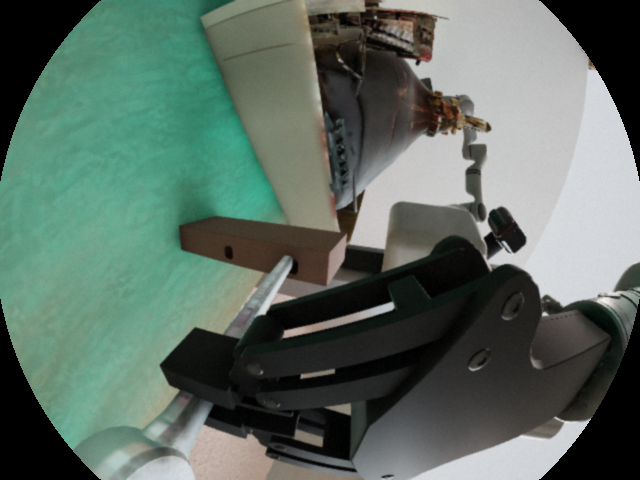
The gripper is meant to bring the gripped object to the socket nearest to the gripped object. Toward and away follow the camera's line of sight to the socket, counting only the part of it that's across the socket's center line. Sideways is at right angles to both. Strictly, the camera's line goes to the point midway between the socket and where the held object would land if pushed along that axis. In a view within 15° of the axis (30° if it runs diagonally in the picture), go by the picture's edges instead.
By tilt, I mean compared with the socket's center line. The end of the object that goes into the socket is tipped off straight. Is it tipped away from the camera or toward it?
away
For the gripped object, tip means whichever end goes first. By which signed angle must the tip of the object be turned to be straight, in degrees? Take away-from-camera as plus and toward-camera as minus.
-11°
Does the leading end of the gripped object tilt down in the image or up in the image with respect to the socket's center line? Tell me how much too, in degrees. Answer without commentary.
up, 7 degrees
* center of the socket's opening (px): (292, 266)
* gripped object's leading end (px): (287, 261)
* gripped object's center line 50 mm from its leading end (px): (265, 295)
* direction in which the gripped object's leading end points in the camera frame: [0.09, -0.24, 0.97]
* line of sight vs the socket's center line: 33 degrees
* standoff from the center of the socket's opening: 3.8 mm
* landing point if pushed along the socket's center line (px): (290, 259)
